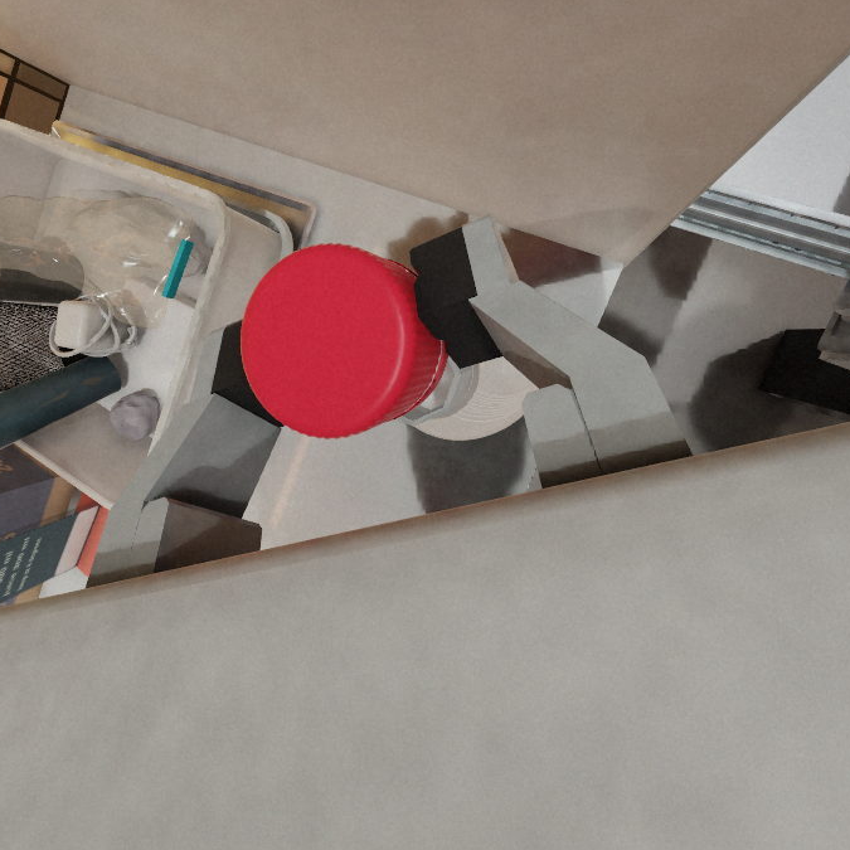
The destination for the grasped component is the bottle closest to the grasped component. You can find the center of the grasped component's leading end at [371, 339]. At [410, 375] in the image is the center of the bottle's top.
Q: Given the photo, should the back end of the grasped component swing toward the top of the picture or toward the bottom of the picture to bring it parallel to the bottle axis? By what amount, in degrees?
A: 0.4 degrees down
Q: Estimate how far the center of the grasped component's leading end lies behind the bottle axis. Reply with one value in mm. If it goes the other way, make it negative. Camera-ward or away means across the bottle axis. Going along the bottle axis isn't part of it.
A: -3.1
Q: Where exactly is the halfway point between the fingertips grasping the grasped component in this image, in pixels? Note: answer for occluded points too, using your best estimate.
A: [356, 292]
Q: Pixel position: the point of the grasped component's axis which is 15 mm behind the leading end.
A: [337, 339]
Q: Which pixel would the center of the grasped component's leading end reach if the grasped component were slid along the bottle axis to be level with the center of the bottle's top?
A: [416, 338]
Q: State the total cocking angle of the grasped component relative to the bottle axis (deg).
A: 0.7
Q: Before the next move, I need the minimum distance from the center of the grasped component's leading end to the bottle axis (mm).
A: 9.8
